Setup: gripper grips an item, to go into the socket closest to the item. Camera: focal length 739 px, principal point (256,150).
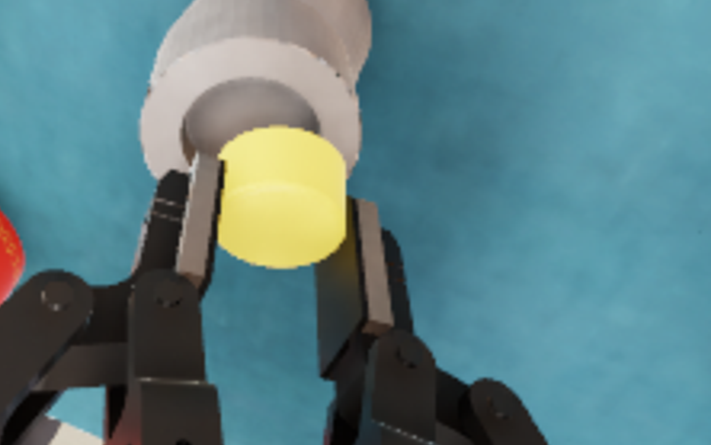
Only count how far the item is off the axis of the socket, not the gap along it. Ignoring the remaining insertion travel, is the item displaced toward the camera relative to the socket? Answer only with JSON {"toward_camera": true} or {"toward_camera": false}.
{"toward_camera": true}

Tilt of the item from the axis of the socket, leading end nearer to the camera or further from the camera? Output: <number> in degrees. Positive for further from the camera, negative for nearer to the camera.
-12.9

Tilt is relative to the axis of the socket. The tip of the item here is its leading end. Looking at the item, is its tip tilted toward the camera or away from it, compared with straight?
toward

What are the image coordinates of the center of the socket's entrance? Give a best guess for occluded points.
(250,139)

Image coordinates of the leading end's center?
(280,172)

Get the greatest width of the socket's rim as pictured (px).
141 px

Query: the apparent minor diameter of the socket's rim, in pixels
118 px

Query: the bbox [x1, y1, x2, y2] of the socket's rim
[180, 77, 321, 196]

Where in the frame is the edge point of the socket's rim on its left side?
(180,139)

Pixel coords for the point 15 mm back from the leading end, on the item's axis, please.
(277,222)

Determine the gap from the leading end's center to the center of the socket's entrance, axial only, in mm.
17.5 mm

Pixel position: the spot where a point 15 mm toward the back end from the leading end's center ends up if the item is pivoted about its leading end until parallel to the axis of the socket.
(281,212)

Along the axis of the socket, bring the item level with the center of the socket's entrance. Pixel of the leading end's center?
(279,133)
